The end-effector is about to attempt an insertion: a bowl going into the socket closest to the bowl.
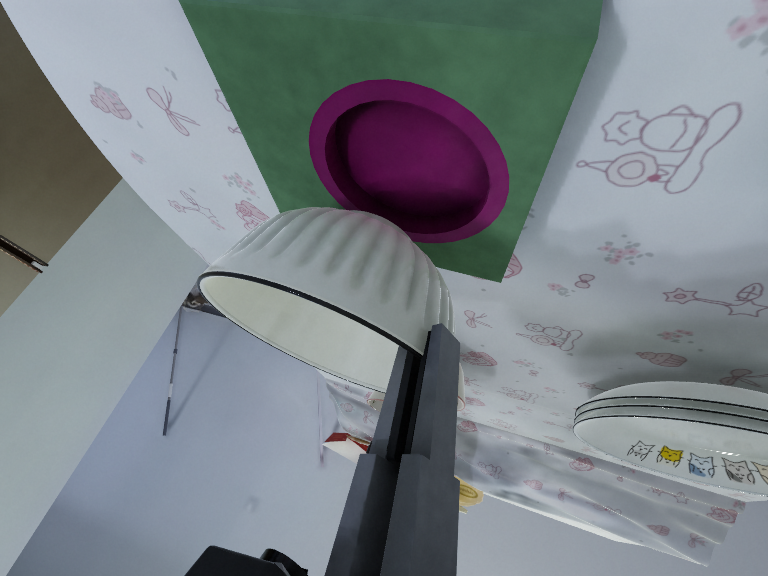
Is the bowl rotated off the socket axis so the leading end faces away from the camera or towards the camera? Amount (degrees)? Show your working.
If it were straight, the bowl would be seen about 58° from end-on
It's seen about 60° from end-on
Its rear end leans 60 - 58 = 2° away from the camera, so its leading end points towards the camera
=> 2° towards
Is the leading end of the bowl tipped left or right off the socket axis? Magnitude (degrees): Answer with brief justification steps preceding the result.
Leading end at (374, 240)
50 mm back along its center line: (334, 324)
If it were straight, that would be at (337, 324)
The difference has a component of 3.3 px left
At about 2.14 px/mm, that's 3.3 / 2.14 = 1.5 mm
Its rear end leans asin(1.5 / 50) = 2° that way, so its leading end points right
=> 2° right
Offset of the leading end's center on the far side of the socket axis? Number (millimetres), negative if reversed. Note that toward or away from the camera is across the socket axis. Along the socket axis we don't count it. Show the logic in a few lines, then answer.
Leading end at (374, 240), socket at (403, 178)
Gap along the axis ≈ 16.5 mm
Pushed straight in, it lands at (384, 216)
Its miss has a component of 42.0 px away from the camera
Scale that way ≈ 1.28 px/mm
Offset = 42.0 / 1.28 = 32.8 mm
=> 32.8
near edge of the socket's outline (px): (433, 110)
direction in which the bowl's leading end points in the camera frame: [0.36, -0.84, 0.40]
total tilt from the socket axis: 3°
